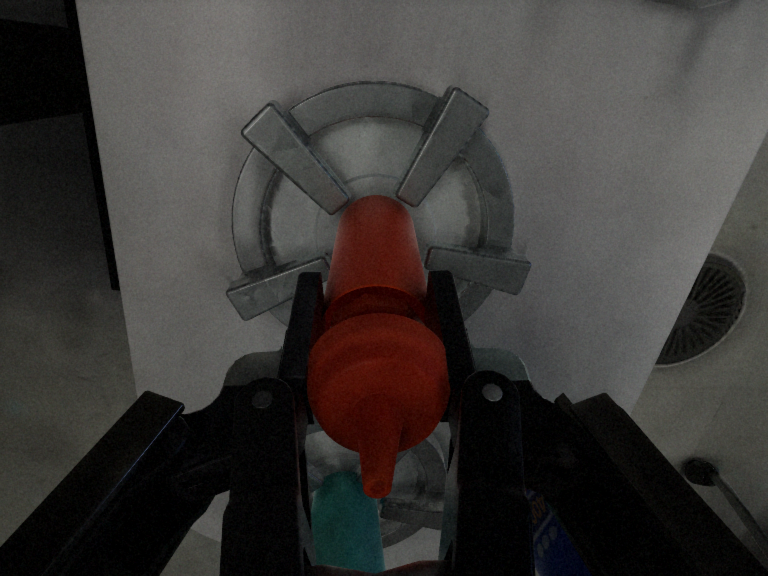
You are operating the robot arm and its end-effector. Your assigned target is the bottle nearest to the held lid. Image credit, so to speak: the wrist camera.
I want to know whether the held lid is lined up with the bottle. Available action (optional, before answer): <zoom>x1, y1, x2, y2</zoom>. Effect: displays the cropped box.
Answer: <zoom>240, 260, 530, 550</zoom>
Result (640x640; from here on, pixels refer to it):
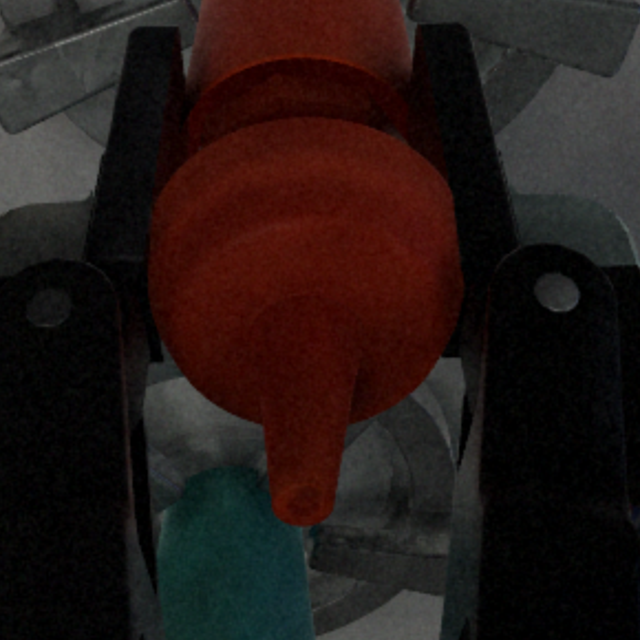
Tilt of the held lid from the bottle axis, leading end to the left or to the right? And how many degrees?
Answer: 1 degree right
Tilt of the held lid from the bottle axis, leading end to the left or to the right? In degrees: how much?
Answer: 1 degree right
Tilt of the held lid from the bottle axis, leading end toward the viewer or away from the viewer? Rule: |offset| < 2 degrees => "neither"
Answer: neither
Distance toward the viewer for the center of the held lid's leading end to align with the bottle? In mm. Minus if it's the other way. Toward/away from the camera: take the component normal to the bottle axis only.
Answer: -2.7
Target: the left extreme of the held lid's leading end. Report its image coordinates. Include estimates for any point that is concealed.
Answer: [147, 263]
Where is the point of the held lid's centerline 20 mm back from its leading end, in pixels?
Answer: [312, 385]
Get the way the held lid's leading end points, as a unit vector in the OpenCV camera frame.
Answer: [-0.04, -0.44, 0.90]
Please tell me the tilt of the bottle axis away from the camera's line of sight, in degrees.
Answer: 34
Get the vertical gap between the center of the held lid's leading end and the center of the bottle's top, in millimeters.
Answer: 14.6
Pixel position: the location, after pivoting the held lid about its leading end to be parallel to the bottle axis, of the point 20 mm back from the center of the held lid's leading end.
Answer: [316, 386]
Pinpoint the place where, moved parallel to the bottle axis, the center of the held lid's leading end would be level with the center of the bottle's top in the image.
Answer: [300, 179]
